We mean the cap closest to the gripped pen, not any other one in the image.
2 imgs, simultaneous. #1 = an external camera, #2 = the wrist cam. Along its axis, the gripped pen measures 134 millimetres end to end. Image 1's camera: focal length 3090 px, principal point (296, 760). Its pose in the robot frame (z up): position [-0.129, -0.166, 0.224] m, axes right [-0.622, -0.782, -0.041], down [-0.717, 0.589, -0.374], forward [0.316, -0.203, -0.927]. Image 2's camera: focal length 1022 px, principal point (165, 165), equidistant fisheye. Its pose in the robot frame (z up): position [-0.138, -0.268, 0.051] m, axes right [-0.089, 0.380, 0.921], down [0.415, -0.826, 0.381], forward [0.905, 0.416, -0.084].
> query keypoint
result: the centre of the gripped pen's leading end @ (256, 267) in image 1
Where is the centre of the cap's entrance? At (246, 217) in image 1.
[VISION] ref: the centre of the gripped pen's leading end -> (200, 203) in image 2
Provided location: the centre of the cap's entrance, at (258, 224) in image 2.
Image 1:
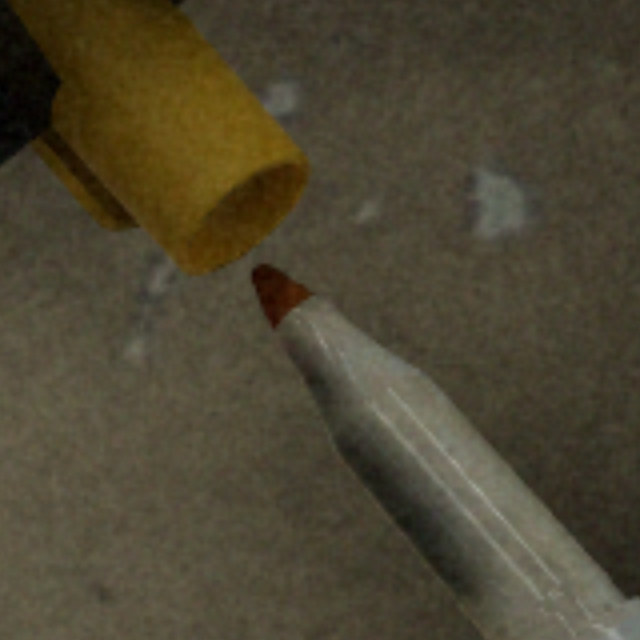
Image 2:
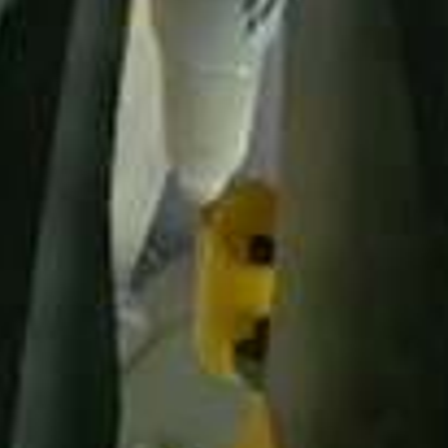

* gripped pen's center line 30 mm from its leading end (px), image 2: (211, 42)
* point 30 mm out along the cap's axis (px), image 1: (545, 562)
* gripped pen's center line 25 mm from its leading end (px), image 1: (495, 547)
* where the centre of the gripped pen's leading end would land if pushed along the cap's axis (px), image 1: (249, 259)
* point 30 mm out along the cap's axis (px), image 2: (284, 71)
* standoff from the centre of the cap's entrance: 0.8 mm
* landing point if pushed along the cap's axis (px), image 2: (200, 206)
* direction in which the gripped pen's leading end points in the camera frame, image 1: [-0.62, -0.75, 0.22]
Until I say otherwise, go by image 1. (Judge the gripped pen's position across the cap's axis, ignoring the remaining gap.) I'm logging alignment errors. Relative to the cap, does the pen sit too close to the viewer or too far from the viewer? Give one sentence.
It sits too far from the viewer.
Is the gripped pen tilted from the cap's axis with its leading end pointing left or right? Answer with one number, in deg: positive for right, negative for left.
0
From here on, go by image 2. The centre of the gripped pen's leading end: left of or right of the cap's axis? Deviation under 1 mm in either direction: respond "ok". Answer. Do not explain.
left
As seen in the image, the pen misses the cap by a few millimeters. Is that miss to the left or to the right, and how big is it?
To the left, 6.3 mm
